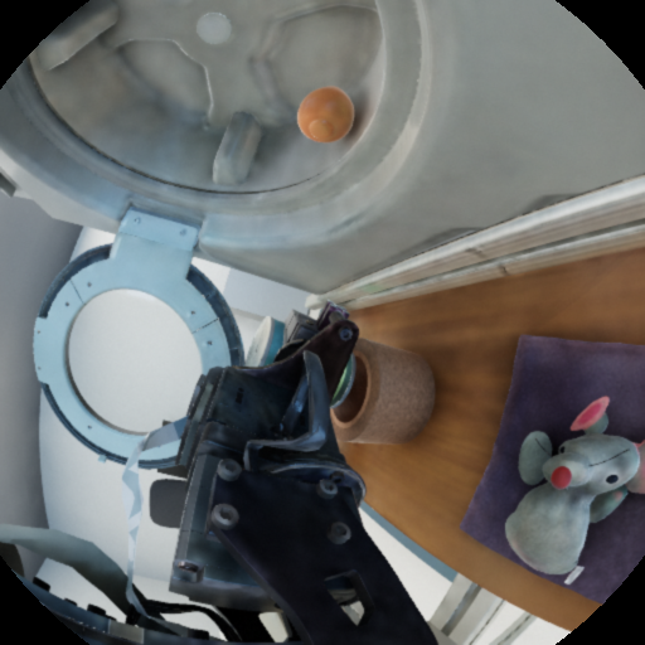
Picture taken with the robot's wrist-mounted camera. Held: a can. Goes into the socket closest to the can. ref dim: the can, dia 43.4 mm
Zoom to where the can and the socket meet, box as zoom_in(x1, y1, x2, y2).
zoom_in(250, 290, 440, 480)
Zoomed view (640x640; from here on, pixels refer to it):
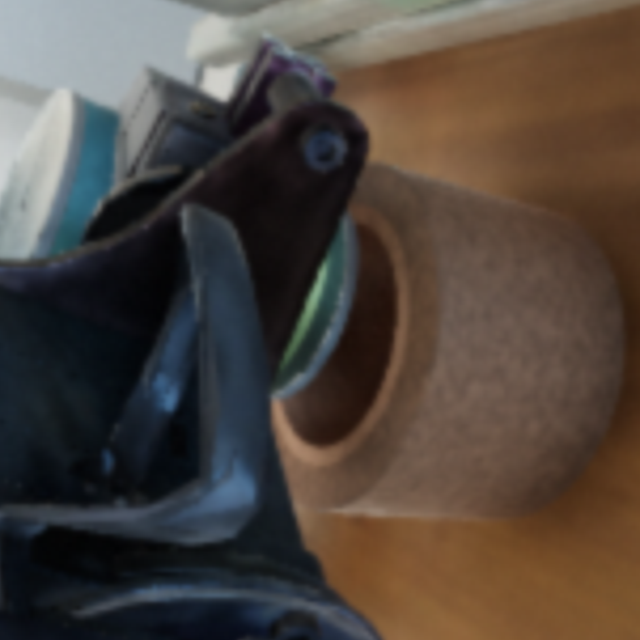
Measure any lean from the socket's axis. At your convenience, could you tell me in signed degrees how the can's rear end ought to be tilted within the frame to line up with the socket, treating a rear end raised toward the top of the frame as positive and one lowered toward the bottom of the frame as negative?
-5°
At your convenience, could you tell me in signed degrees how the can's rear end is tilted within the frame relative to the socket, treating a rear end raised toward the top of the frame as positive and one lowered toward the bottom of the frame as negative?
+5°
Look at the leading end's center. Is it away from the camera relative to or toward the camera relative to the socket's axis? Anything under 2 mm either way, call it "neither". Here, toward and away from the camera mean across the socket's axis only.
Away
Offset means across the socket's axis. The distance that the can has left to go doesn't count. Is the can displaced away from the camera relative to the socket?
Yes
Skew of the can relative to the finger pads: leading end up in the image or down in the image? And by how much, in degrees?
0 degrees
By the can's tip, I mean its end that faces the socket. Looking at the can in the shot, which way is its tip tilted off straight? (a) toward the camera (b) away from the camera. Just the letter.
b
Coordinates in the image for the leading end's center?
(292, 295)
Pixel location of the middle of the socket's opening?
(331, 333)
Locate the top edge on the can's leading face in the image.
(322, 192)
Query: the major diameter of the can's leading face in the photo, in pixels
217 px
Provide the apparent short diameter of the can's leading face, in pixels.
108 px
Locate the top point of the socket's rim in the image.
(353, 221)
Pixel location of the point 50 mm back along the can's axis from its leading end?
(60, 216)
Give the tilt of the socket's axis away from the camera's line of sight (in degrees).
60 degrees
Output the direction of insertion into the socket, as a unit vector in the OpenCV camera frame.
[0.90, 0.26, 0.36]
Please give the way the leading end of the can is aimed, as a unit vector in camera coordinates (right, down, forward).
[0.85, 0.36, 0.39]
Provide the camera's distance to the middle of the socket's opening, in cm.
18.1 cm
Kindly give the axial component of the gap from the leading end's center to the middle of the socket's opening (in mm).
6.0 mm
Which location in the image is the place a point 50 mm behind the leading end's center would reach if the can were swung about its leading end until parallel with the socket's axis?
(49, 241)
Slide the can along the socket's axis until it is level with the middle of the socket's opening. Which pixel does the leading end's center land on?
(318, 300)
